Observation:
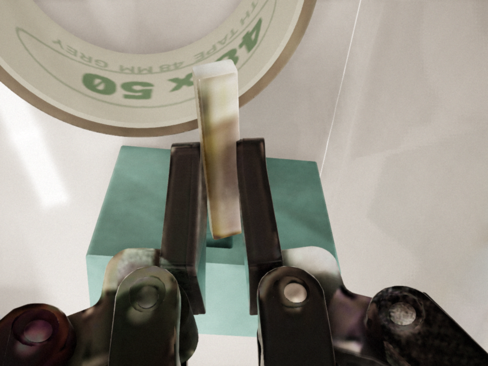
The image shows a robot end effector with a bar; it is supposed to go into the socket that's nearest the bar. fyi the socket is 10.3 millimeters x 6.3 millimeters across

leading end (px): (226, 230)
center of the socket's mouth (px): (216, 240)
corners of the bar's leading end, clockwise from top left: (209, 228), (238, 220), (243, 233), (213, 241)
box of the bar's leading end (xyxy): [209, 220, 243, 241]
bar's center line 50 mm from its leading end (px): (216, 101)
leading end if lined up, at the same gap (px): (218, 223)
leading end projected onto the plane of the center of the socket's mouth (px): (224, 247)
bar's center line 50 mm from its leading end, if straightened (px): (245, 73)

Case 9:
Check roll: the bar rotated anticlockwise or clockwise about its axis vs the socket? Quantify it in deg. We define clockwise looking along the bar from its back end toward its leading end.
anticlockwise, 17°

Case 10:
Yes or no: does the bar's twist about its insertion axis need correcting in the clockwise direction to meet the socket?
Yes

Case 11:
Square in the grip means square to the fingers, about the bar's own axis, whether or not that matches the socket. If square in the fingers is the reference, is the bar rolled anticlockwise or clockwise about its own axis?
anticlockwise

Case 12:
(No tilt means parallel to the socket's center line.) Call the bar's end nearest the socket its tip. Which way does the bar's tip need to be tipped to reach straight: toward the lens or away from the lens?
Toward the lens, by 14°.

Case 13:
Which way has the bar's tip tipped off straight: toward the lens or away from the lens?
Away from the lens, by 14°.

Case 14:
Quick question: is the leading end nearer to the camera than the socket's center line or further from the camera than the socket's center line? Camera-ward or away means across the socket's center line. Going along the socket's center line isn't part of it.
nearer

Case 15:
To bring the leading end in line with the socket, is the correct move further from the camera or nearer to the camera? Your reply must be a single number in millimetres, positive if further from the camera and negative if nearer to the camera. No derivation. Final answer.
2.6

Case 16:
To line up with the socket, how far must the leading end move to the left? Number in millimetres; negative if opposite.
2.6

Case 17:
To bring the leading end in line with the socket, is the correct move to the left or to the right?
left

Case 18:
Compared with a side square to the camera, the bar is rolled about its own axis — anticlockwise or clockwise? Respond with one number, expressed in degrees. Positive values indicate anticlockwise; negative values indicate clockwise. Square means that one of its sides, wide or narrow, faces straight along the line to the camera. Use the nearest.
12

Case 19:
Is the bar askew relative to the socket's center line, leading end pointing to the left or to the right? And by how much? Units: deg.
right, 6°

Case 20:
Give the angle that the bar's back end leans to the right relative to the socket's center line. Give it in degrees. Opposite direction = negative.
-6
